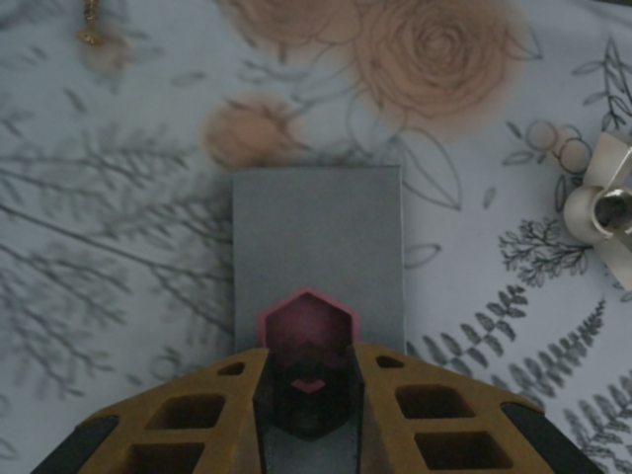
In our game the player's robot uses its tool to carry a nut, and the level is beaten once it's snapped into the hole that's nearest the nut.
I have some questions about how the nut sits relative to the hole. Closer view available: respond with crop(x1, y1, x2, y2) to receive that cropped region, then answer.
crop(180, 194, 460, 474)
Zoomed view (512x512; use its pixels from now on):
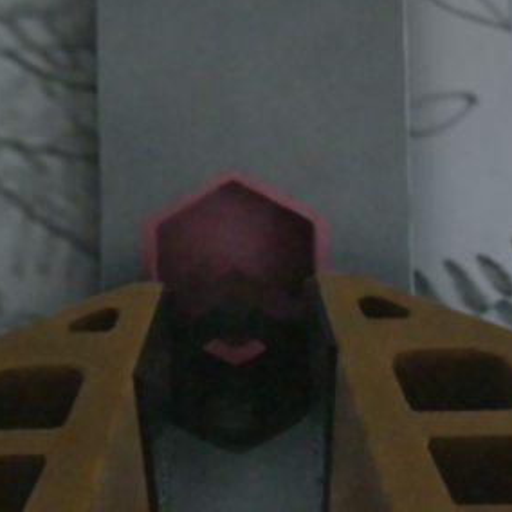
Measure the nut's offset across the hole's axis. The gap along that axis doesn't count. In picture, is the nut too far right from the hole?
Yes
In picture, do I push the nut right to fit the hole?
No
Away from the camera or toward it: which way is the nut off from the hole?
away
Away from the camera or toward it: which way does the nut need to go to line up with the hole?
toward
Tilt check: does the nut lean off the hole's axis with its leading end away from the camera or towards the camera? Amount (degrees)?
towards, 7 degrees
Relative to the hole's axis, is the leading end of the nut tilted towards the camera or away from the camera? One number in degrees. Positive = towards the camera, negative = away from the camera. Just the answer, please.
7
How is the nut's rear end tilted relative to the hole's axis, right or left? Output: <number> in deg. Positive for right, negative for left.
1
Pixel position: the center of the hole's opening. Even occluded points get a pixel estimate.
[234, 272]
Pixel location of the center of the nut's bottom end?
[236, 339]
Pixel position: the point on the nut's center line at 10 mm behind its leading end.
[235, 377]
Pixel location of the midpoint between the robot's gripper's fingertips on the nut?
[235, 307]
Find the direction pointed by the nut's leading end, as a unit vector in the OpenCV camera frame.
[-0.01, -0.11, 0.99]
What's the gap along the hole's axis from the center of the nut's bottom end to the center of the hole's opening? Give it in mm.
Unclear from nearly end-on: probably 0 to 5 mm. A side view would settle it.
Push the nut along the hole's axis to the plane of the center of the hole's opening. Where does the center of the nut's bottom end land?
[236, 335]
